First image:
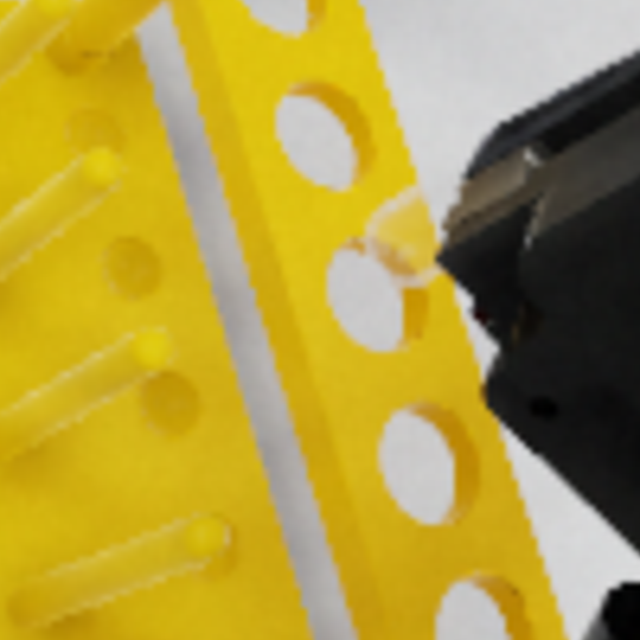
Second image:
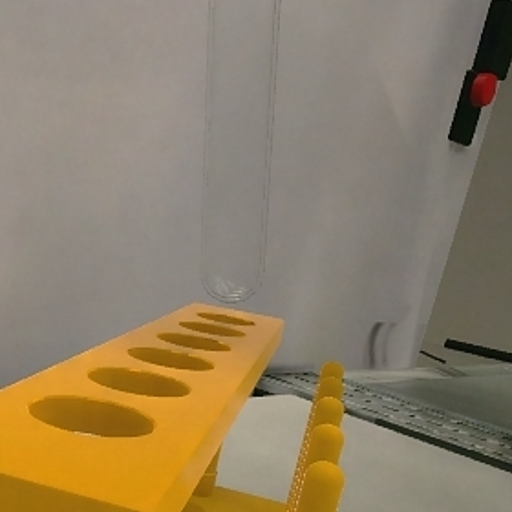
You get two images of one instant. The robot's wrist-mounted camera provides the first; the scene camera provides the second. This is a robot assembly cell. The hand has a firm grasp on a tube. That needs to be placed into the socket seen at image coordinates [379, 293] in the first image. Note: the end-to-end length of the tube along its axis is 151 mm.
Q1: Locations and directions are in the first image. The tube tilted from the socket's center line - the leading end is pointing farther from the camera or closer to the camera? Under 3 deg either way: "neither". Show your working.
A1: Leading end at (378, 259)
10 mm back along its center line: (419, 235)
If it were straight, that would be at (414, 239)
The difference has a component of 7.1 px farther from the camera
At about 4.38 px/mm, that's 7.1 / 4.38 = 1.6 mm
Its back end leans asin(1.6 / 10) = 9° that way, so its leading end points closer to the camera
Answer: Closer

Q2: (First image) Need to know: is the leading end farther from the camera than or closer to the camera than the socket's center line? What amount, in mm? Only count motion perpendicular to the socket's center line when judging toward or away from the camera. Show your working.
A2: The first image: leading end at (378, 259), socket at (379, 293)
The second image: leading end at (230, 302), socket at (171, 358)
Let g be the gap along the axis, d the offset away from the first image's camera, and s the offset downward in the first image
s ≈ -5.4 mm
In the first image it looks 2.6 mm out along the axis: 0.66 g + 0.75 d + 0.01 s = 2.6
In the second image it looks 15.5 mm out along the axis: 0.98 g - 0.01 d + 0.19 s = 15.5
Solving: g = 16.7 mm, d = -11.2 mm
Answer: Closer, 11.2 mm
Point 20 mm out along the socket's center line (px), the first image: (446, 258)
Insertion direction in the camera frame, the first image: [-0.67, 0.37, 0.64]
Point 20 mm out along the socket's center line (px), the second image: (185, 279)
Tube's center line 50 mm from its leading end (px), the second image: (241, 72)
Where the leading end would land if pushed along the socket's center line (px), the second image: (216, 370)
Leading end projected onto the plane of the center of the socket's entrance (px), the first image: (323, 290)

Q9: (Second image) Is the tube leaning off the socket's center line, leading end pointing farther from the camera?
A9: Yes

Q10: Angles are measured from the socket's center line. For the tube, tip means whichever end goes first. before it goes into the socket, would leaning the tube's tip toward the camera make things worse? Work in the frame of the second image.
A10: no
